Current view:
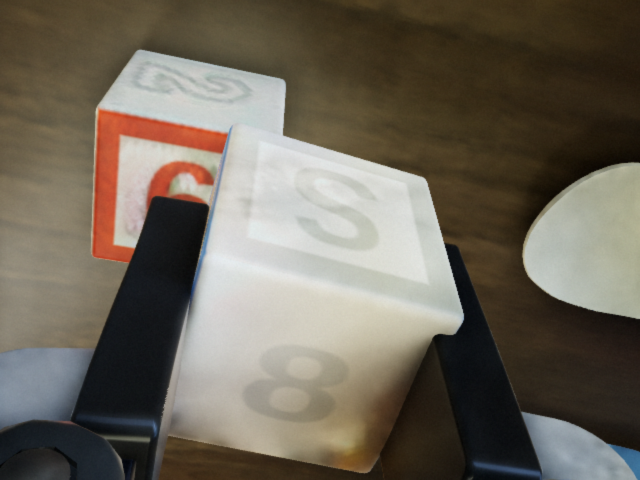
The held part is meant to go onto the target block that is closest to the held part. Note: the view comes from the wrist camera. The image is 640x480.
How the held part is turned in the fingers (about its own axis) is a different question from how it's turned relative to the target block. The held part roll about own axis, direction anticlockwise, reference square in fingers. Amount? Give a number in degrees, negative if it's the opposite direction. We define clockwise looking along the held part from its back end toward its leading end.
-6.2

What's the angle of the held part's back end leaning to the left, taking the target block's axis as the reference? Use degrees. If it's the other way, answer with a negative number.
0.4

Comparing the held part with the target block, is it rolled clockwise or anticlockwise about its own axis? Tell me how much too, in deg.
6.4° clockwise

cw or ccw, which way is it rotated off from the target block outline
cw

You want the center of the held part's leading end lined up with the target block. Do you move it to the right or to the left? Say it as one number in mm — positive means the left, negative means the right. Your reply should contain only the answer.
19.3

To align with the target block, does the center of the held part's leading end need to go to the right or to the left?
Left

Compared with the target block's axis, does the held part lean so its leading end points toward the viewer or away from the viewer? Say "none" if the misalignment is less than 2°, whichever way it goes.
none

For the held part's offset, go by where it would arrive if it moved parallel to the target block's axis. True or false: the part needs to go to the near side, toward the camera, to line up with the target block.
False

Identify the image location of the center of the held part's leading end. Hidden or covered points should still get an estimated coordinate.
(301,230)

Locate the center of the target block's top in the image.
(181,203)

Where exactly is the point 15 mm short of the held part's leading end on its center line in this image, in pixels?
(301,294)

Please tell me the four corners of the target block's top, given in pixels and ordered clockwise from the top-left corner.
(93,105), (284,140), (253,285), (88,260)

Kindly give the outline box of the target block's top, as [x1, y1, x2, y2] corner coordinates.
[88, 105, 284, 285]

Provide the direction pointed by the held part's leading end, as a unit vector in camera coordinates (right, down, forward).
[-0.02, -0.57, 0.82]

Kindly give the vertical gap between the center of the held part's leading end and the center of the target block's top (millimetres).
14.3

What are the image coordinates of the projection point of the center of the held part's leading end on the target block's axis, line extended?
(167,251)

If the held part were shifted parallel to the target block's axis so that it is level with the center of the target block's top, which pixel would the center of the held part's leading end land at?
(300,184)
